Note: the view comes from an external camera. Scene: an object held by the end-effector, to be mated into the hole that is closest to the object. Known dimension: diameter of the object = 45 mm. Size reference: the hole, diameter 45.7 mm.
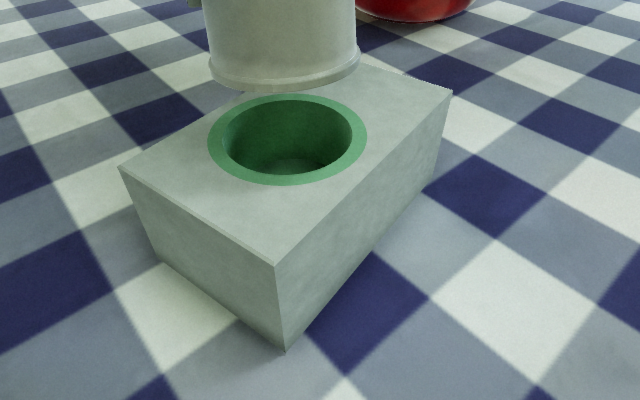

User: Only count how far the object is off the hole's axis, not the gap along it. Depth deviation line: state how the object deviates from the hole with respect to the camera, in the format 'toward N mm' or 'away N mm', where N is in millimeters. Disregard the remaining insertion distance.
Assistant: toward 3.2 mm

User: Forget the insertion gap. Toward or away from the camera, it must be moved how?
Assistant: Away from the camera

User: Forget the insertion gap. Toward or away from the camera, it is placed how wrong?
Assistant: Too much toward the camera

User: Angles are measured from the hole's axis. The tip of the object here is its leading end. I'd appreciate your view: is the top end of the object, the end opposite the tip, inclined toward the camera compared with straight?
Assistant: No

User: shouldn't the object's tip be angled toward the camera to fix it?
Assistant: no

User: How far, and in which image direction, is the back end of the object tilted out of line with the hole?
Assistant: 2° to the left

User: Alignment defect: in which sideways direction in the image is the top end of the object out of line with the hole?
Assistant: Left

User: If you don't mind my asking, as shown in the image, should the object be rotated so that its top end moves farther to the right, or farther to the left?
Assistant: Its top end should move 2° farther to the right.

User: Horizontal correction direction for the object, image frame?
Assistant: left
